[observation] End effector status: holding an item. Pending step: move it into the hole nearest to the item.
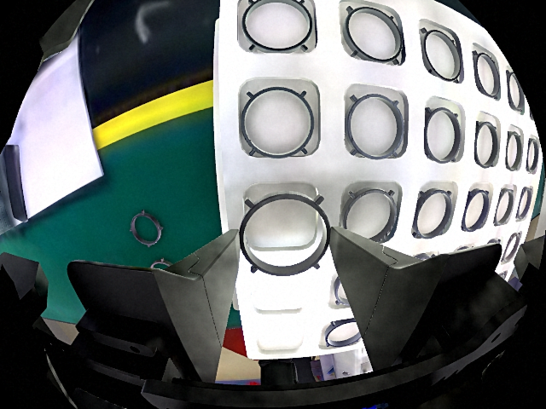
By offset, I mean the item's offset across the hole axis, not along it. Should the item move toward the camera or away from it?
away
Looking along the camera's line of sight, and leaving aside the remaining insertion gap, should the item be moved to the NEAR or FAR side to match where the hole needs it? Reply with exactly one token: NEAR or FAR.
FAR
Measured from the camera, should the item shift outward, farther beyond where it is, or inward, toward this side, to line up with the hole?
Outward
